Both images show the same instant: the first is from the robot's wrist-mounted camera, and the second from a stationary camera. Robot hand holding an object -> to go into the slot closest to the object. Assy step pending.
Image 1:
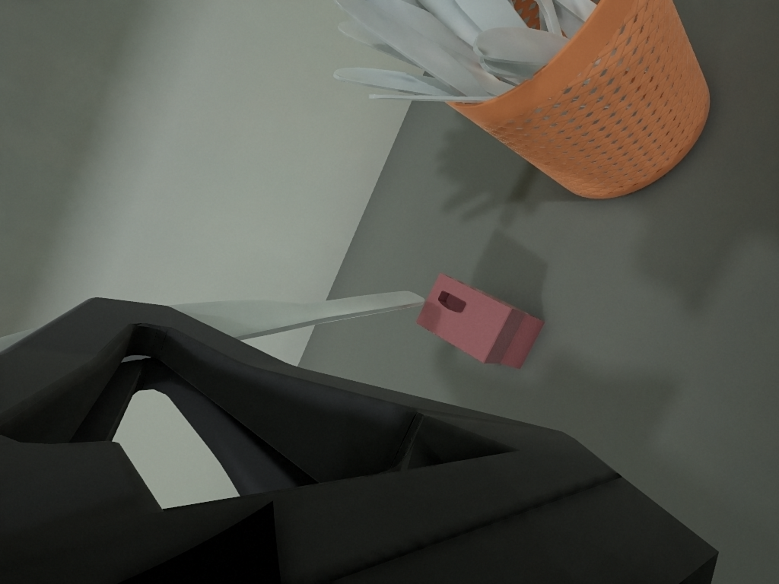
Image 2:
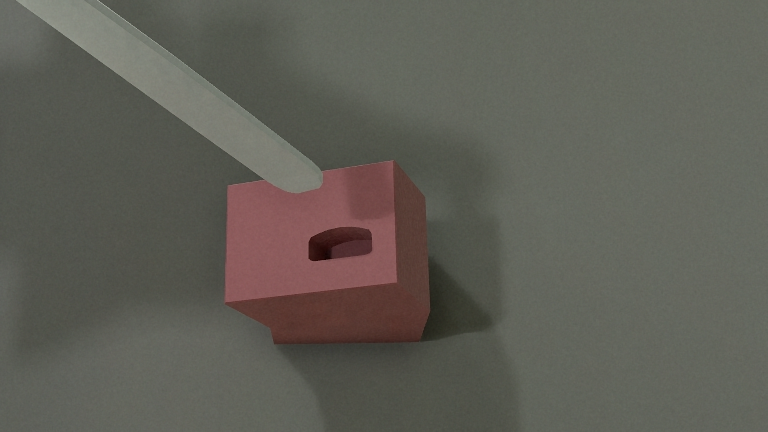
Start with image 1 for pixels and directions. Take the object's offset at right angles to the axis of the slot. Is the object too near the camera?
No

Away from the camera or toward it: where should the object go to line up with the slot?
Toward it

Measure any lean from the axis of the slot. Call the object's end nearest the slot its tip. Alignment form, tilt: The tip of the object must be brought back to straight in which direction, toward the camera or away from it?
The tip must be brought back 10° toward the camera.

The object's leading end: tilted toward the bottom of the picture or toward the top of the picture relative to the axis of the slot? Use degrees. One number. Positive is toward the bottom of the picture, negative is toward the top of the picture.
-8
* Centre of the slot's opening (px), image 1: (451, 302)
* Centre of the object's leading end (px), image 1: (417, 297)
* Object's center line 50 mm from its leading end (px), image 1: (370, 304)
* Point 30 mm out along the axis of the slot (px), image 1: (426, 295)
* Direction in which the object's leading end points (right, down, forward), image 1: [0.40, -0.04, 0.91]
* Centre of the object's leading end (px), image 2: (308, 185)
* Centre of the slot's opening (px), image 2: (339, 242)
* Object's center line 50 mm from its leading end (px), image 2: (150, 69)
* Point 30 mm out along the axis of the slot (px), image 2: (290, 201)
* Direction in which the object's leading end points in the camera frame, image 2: [0.49, 0.38, 0.78]
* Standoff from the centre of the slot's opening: 30 mm
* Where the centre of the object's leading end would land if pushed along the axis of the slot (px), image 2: (355, 228)
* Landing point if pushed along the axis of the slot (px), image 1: (442, 304)

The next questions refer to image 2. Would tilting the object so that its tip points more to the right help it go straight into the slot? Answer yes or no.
no

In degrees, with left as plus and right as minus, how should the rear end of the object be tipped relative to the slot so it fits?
-11°
